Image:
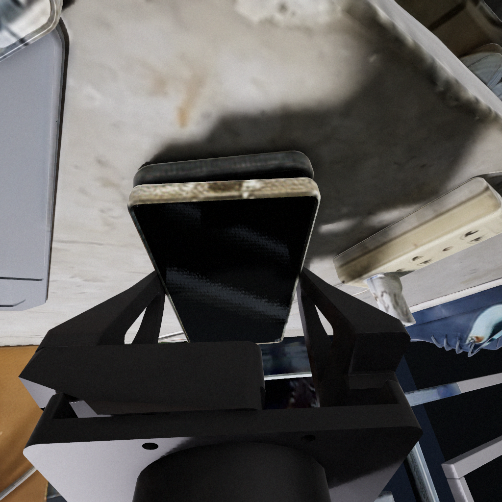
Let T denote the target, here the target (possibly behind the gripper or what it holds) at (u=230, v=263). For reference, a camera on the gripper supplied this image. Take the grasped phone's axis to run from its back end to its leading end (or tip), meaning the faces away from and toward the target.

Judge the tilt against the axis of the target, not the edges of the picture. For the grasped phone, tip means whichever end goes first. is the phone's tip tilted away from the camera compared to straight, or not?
yes
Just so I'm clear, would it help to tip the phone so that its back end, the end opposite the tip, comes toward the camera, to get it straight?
No
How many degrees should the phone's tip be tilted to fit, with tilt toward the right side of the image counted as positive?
-5°
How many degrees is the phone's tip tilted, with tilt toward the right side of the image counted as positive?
5°
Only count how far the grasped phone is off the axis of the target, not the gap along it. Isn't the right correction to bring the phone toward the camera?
No
